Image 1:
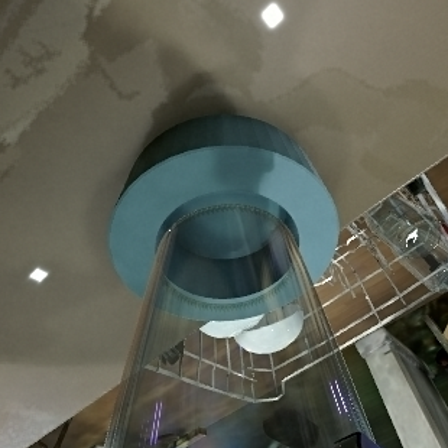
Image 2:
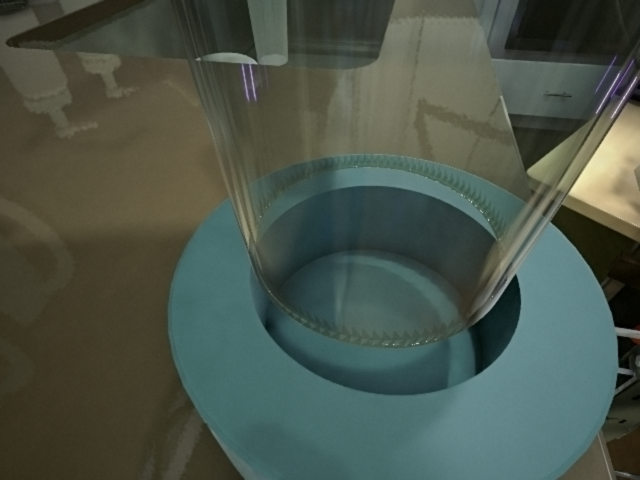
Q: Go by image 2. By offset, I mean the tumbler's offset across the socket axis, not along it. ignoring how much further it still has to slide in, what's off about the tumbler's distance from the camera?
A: it's too far
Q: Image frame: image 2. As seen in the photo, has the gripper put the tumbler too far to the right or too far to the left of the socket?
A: It has put it too far to the left.
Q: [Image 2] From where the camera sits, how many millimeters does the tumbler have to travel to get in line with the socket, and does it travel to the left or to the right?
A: 2.7 mm, to the right
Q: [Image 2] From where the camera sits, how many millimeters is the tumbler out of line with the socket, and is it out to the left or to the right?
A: 2.7 mm, to the left
